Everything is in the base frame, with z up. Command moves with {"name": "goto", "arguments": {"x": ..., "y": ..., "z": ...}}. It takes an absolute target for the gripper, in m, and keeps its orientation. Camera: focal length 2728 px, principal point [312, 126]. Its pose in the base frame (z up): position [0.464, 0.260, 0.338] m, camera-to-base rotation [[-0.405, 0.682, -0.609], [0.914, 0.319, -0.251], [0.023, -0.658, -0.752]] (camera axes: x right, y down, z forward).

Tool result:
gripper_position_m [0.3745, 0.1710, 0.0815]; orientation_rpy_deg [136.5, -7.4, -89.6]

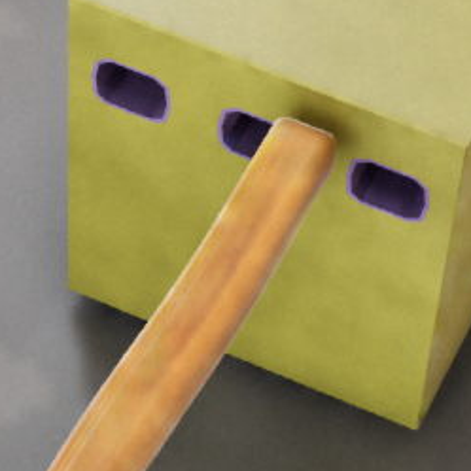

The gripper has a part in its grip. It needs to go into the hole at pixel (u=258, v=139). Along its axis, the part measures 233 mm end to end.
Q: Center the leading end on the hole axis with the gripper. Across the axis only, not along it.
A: {"name": "goto", "arguments": {"x": 0.3745, "y": 0.1625, "z": 0.0744}}
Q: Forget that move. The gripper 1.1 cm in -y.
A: {"name": "goto", "arguments": {"x": 0.3745, "y": 0.1600, "z": 0.0815}}
